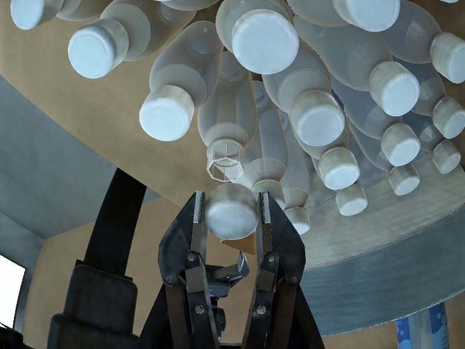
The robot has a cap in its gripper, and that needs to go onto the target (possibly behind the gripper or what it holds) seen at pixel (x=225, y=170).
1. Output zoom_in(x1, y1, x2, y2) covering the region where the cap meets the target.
zoom_in(160, 130, 270, 240)
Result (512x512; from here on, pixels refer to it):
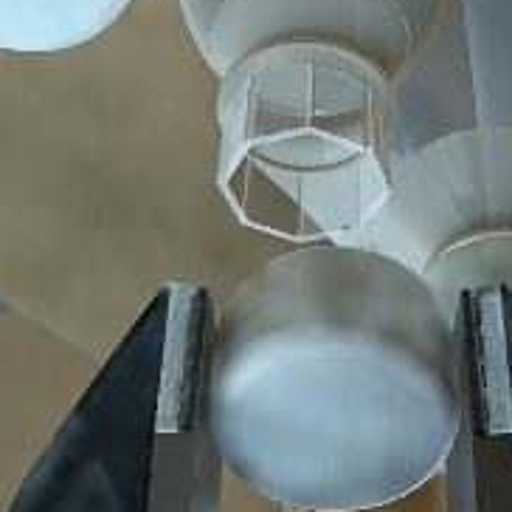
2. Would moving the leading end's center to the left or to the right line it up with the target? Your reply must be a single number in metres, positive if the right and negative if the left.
-0.005
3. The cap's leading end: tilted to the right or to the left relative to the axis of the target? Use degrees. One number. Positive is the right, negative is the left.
0.5
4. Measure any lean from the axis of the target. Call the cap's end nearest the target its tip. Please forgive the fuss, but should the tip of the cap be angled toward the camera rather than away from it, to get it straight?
Yes
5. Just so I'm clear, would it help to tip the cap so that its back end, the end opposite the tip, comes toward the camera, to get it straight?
No
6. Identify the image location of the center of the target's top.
(303, 188)
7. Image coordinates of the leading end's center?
(335, 343)
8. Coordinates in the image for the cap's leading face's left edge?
(217, 338)
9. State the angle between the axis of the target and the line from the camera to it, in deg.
48.5°
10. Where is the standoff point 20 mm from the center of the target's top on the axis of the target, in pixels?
(299, 294)
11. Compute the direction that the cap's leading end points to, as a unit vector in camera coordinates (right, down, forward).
[0.01, -0.50, 0.87]
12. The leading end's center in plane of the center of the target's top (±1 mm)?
no
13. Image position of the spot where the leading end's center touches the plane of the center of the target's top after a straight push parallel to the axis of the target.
(337, 188)
